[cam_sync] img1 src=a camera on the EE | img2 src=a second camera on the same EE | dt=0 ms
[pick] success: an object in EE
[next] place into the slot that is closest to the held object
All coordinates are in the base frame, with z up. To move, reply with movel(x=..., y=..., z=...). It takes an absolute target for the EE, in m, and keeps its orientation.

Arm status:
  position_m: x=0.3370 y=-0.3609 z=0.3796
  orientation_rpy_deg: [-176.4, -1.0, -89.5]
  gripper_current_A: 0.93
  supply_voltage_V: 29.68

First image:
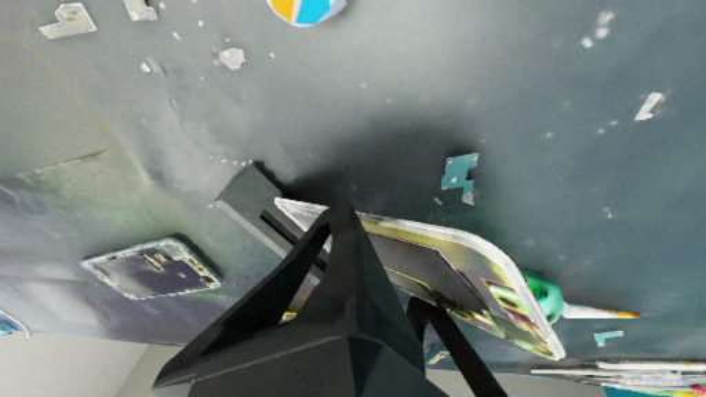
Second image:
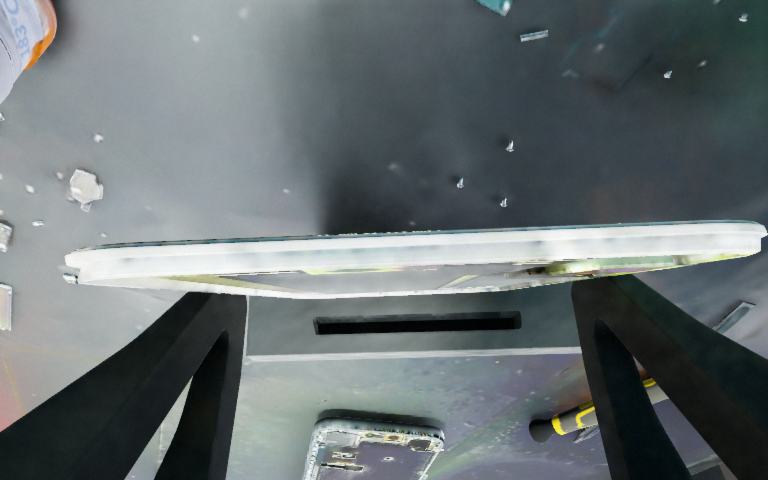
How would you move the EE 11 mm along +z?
movel(x=0.3370, y=-0.3609, z=0.3906)
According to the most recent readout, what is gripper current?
0.93 A
